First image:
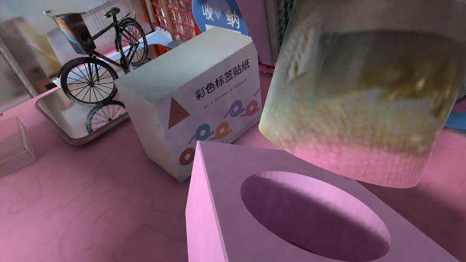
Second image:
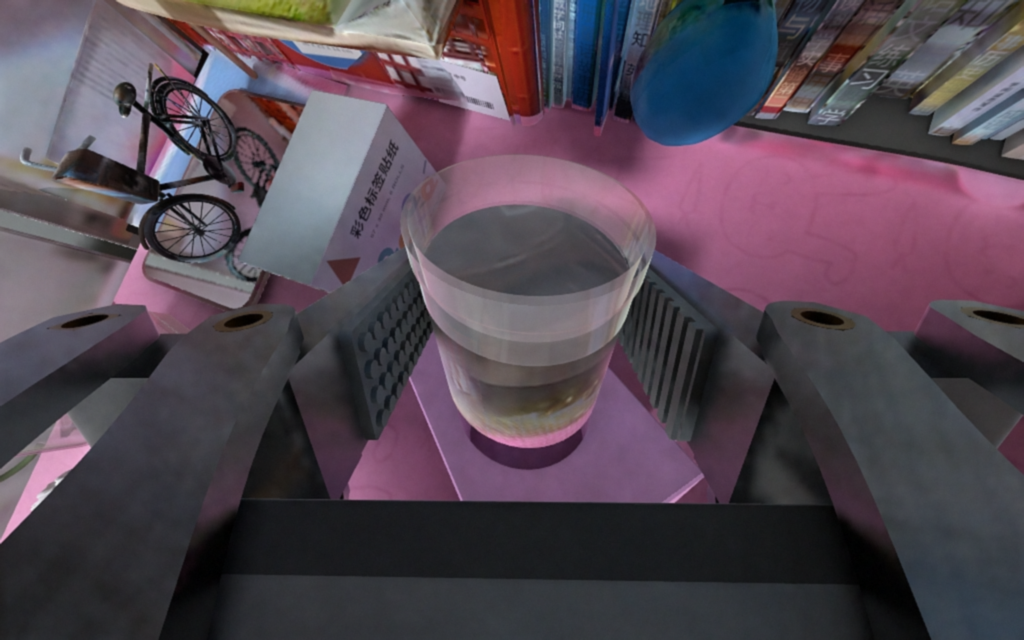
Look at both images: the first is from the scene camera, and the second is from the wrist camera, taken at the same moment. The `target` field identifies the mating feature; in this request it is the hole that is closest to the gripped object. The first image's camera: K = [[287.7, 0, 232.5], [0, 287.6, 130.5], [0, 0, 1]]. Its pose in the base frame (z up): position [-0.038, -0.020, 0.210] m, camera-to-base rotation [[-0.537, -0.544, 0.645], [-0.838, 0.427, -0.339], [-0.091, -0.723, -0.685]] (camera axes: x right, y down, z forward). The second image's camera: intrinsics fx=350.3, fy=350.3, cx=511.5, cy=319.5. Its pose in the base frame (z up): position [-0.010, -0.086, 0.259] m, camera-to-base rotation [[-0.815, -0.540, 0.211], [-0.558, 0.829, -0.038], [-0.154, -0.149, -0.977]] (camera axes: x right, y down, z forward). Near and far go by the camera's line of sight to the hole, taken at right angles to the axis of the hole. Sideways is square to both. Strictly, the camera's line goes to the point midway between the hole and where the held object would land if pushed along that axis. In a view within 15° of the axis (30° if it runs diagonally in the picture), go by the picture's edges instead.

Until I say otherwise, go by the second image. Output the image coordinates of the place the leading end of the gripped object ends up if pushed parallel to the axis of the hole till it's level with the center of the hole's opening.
(524, 403)
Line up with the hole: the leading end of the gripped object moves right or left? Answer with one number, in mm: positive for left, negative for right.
0.5
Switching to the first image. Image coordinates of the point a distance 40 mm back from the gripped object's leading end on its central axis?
(374, 27)
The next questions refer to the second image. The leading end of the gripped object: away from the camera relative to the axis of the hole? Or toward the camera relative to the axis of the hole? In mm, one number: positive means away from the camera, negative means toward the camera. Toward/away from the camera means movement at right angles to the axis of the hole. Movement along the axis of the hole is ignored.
-2.8
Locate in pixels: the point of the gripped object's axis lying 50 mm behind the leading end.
(523, 257)
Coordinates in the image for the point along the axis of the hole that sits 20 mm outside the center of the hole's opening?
(520, 370)
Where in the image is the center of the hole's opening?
(522, 396)
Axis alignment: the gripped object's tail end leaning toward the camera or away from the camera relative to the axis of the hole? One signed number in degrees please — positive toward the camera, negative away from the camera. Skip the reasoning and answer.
-1
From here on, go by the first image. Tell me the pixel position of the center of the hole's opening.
(310, 205)
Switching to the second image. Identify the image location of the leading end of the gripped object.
(521, 371)
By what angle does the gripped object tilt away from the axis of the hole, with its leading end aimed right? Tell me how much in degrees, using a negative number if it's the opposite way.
-3
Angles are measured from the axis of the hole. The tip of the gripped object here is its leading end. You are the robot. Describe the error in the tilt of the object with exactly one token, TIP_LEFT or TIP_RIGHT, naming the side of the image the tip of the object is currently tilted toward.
TIP_LEFT
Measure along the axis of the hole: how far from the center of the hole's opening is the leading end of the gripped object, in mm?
23.2 mm
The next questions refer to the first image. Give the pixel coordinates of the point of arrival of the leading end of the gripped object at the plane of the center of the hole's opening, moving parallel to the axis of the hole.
(312, 209)
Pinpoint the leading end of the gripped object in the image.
(330, 149)
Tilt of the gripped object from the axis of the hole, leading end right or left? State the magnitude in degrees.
Left, 3°
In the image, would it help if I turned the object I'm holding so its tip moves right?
Yes
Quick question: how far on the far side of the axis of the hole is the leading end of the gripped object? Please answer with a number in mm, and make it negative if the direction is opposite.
-2.7
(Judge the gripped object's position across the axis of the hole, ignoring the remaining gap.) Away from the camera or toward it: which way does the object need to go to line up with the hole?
away
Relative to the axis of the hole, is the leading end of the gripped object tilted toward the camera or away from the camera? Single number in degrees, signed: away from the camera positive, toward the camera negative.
-1
